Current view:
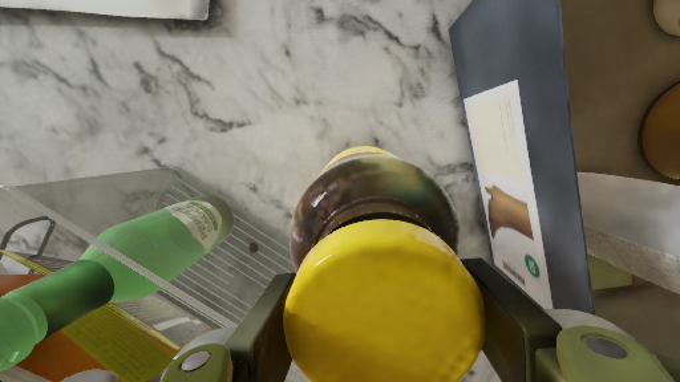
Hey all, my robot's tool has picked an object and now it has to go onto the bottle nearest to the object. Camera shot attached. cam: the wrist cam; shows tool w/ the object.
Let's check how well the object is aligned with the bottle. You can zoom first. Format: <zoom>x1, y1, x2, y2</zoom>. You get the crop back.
<zoom>300, 112, 570, 382</zoom>
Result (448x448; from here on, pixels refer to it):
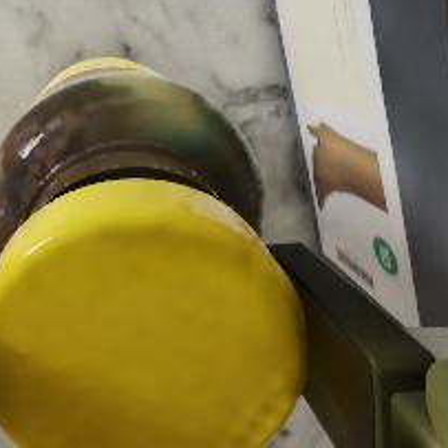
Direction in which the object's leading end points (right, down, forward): [0.05, -0.26, 0.96]
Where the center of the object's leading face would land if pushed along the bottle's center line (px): (127, 293)
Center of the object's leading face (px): (130, 311)
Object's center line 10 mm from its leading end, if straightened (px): (135, 346)
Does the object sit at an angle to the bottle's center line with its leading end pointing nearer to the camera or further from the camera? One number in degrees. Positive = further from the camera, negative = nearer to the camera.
-4
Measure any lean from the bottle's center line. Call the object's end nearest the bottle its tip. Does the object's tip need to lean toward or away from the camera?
It needs to lean away from the camera.
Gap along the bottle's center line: 7 mm
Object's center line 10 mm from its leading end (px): (135, 349)
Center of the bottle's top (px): (130, 279)
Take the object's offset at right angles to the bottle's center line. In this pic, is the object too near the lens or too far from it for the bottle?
Too far
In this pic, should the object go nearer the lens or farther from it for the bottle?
Nearer
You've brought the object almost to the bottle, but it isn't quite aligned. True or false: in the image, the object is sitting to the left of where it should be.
True
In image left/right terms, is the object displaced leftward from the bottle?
Yes
